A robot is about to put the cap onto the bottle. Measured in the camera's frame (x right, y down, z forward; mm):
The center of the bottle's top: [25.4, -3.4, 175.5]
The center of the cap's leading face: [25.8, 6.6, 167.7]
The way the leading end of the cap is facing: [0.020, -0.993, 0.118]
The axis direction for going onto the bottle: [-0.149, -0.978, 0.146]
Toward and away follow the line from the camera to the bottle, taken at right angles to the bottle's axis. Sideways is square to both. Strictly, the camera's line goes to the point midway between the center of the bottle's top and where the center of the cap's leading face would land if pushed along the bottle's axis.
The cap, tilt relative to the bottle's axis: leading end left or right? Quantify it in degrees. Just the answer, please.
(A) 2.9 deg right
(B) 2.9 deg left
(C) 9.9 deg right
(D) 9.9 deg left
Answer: C
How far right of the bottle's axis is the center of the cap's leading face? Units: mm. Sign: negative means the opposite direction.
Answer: 0
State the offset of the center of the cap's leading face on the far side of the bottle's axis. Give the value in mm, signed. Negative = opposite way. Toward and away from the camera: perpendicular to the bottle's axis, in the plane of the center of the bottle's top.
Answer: -6
